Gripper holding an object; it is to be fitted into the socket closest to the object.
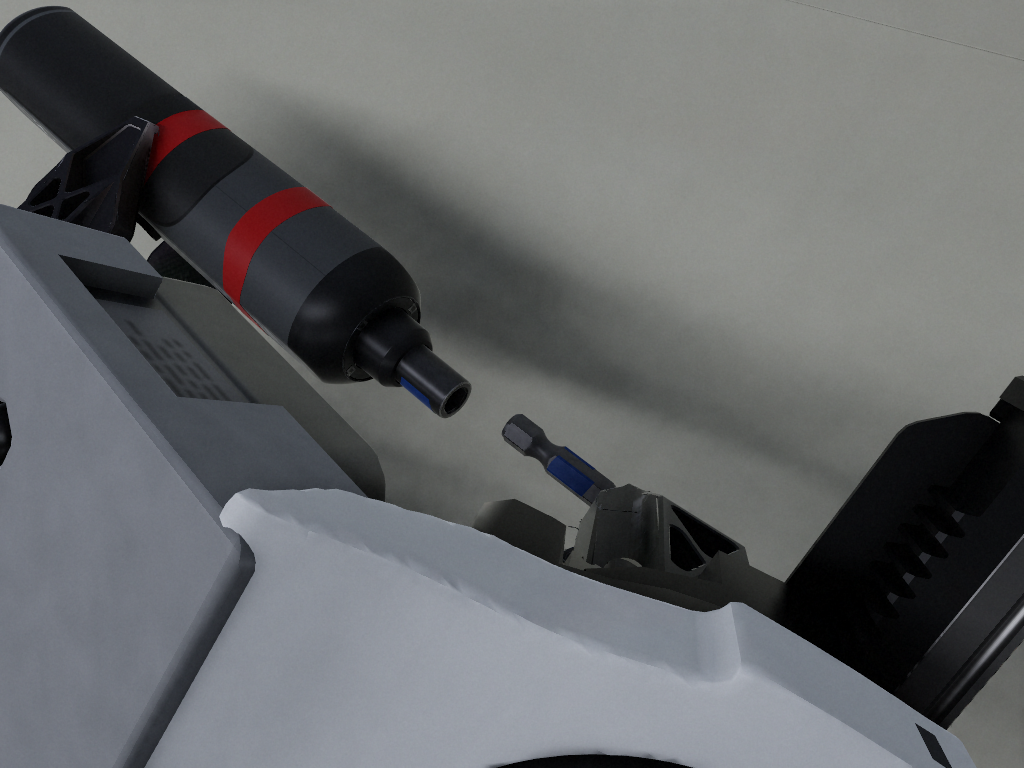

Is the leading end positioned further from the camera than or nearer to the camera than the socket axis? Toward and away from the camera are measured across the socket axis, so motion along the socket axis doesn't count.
Nearer
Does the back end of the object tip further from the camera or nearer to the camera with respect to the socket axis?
Further
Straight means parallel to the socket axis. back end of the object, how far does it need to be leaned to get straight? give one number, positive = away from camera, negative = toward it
-6.2°
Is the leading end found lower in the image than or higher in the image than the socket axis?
Higher
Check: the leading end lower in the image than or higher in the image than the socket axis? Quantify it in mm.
Higher, 3.4 mm
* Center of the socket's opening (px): (456, 400)
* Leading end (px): (509, 424)
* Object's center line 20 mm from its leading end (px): (583, 480)
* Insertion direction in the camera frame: [-0.72, -0.57, 0.38]
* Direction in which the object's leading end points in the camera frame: [-0.77, -0.57, 0.28]
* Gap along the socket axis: 14.7 mm
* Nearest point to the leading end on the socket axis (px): (503, 439)
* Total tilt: 6.5 degrees
